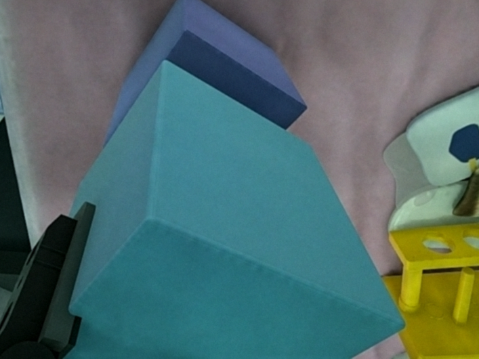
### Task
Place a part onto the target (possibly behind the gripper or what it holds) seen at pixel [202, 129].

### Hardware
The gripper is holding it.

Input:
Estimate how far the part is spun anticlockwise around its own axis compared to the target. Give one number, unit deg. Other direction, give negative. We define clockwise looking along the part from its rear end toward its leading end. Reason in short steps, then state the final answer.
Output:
Across its leading end, its midline runs from (117, 127) to (257, 196)
Matched to the target, that would run from (117, 126) to (256, 196)
So it's rolled about 0°
=> 0

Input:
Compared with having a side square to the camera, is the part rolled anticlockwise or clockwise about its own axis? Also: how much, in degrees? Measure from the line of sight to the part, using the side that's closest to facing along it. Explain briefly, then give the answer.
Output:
Across its leading end, its midline runs from (117, 127) to (257, 196)
Square to the camera, that would run from (108, 168) to (275, 160)
So it's rolled about 36° clockwise
=> clockwise, 36 deg

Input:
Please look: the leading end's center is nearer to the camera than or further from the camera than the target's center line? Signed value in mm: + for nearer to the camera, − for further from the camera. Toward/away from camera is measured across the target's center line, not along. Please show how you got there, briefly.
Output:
Leading end at (192, 164), target at (202, 129)
Gap along the axis ≈ 17.9 mm
Pushed straight on, it lands at (191, 138)
Its miss has a component of 8.5 px further from the camera
Scale that way ≈ 1.74 px/mm
Offset = 8.5 / 1.74 = 4.9 mm
=> -4.9

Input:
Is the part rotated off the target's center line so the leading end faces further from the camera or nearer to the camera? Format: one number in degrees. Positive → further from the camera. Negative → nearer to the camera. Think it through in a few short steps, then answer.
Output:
If it were straight, the part would be seen about 41° from end-on
It's seen about 41° from end-on
Its rear end leans 41 - 41 = 0°
=> 0

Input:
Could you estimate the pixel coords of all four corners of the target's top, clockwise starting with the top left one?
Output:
(184, 27), (309, 108), (215, 203), (100, 149)

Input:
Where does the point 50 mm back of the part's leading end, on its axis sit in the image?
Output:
(197, 277)

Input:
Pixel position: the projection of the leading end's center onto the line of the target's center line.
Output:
(204, 154)

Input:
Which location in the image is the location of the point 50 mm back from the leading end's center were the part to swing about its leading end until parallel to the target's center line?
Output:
(197, 278)
